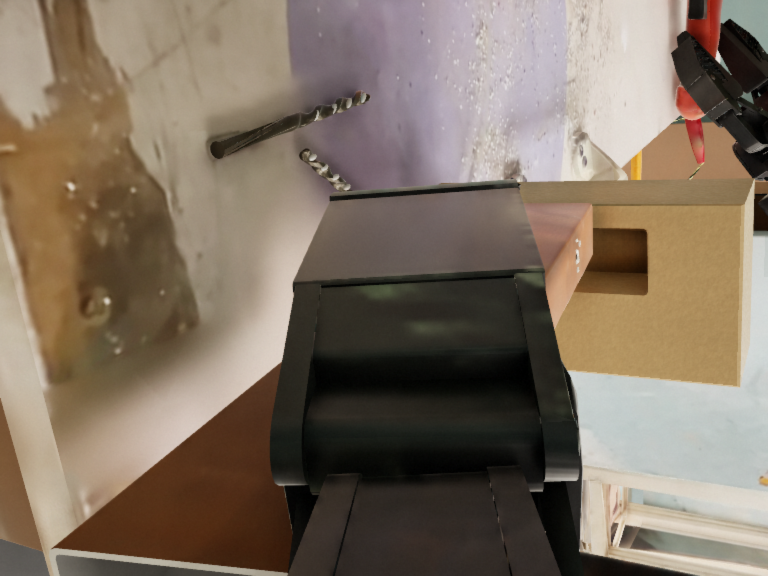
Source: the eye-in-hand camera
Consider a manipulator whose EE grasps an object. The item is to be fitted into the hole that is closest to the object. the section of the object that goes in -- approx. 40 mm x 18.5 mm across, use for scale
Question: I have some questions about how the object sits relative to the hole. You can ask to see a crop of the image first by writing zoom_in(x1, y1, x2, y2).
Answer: zoom_in(360, 80, 690, 410)
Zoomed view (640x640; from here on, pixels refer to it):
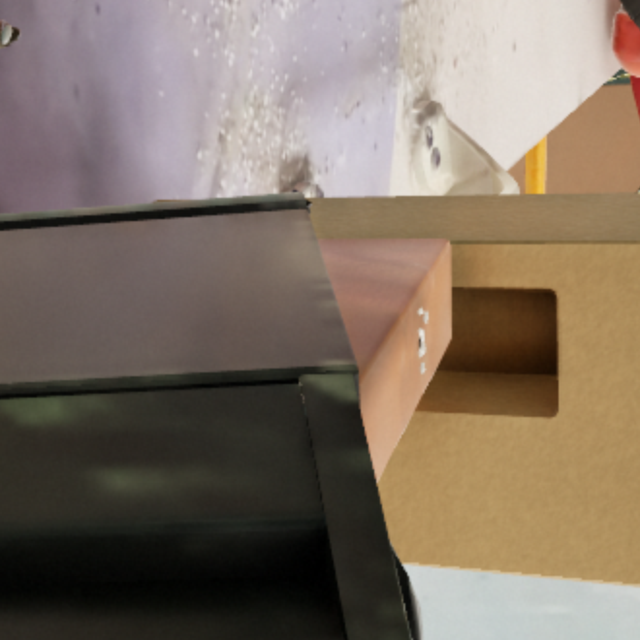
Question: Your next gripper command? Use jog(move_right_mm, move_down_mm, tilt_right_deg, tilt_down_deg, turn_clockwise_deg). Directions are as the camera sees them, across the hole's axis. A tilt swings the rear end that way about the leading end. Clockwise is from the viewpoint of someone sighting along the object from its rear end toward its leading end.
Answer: jog(15.8, 10.0, -6, 1, -1)
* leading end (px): [334, 291]
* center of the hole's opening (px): [426, 350]
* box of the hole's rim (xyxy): [301, 285, 558, 418]
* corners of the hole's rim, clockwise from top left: [301, 285], [557, 288], [558, 418], [308, 406]
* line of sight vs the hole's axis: 22°
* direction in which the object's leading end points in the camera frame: [0.37, -0.31, 0.88]
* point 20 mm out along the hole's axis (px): [395, 385]
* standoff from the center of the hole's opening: 5.2 mm
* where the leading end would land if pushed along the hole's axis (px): [343, 283]
